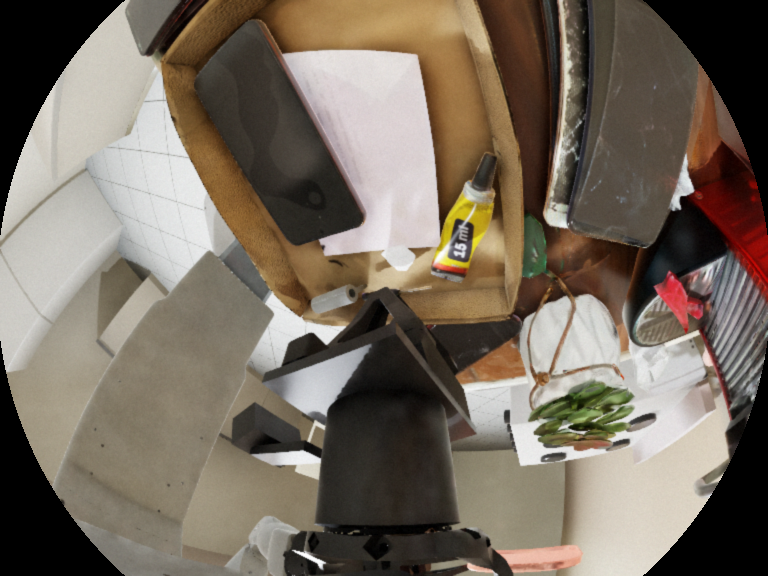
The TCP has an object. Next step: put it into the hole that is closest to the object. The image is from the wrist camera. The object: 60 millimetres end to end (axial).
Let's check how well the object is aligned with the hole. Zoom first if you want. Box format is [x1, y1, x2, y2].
[310, 250, 410, 350]
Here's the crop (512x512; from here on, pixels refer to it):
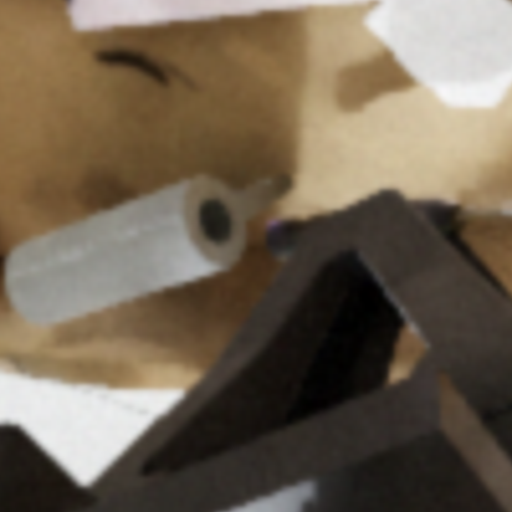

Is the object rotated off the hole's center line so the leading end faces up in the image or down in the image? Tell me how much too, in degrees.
up, 8 degrees

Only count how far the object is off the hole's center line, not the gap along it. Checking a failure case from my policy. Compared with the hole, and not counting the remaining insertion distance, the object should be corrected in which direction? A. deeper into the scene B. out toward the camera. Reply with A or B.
B

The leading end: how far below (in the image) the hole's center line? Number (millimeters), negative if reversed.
5.7

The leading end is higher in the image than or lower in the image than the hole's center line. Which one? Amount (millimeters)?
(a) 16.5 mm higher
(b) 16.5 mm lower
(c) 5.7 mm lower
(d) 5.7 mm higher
c

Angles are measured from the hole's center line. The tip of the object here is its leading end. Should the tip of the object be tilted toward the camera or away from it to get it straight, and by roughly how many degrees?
Toward the camera, 6°

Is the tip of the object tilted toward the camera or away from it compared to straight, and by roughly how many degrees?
Away from the camera, 6°

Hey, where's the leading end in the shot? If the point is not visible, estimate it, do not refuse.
(276, 239)

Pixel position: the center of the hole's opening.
(215, 220)

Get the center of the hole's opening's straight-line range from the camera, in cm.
21.0 cm

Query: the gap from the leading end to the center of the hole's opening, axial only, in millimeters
4.8 mm

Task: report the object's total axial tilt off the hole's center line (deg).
10 degrees

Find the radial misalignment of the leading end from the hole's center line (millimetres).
9.0 mm
